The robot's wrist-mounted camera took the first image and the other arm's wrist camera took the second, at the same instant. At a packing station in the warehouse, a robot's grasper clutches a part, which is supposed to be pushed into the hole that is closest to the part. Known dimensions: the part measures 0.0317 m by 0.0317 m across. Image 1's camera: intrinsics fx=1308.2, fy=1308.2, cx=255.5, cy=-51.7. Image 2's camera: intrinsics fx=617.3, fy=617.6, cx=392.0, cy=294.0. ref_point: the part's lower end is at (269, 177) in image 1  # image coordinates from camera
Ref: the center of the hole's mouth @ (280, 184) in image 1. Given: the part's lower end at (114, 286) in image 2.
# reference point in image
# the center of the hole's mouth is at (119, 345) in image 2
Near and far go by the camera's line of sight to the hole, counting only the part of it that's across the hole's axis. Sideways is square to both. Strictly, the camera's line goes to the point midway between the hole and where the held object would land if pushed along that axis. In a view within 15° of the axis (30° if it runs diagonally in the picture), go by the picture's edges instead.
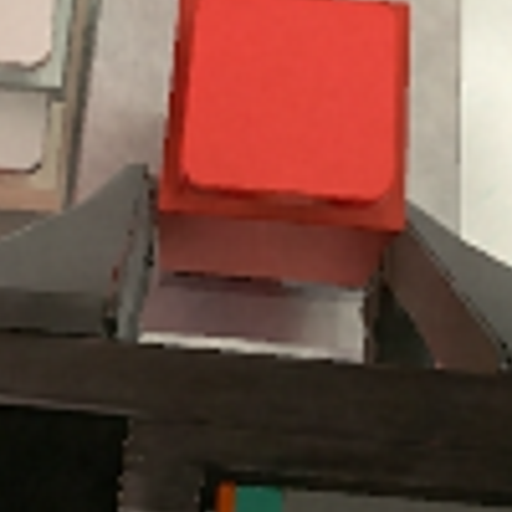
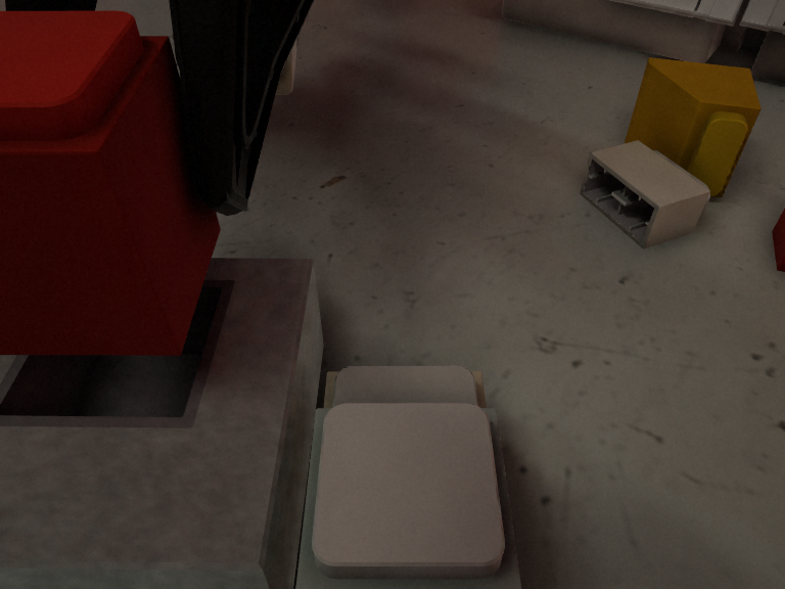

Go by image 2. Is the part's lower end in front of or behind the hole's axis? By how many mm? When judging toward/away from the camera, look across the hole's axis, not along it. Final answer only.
0 mm
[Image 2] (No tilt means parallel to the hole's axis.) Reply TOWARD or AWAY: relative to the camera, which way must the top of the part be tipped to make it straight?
AWAY
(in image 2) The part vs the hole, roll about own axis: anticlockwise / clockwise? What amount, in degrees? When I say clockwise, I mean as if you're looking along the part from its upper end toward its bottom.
0 degrees
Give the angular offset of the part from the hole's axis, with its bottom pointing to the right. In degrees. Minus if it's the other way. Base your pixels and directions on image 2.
1
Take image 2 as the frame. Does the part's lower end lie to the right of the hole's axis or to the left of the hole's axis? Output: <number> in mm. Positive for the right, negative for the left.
3
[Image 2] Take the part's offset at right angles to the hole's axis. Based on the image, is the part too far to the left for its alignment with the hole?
No
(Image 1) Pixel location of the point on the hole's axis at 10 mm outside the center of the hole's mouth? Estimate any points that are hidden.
(284, 170)
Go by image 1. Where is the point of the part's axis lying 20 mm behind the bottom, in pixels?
(278, 141)
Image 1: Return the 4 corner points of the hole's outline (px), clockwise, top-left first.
(192, 82), (380, 99), (373, 291), (173, 274)
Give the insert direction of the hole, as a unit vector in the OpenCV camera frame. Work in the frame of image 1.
[-0.05, 0.39, 0.92]
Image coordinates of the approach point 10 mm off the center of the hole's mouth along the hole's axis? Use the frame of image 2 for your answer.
(102, 308)
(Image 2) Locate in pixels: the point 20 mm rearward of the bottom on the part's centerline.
(72, 195)
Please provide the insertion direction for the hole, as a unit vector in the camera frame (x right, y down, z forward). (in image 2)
[0.00, 0.72, 0.69]
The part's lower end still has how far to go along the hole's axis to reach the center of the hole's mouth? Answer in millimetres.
13 mm
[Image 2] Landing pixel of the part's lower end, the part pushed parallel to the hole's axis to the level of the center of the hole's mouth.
(136, 336)
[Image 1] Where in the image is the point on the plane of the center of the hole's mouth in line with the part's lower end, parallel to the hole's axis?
(264, 195)
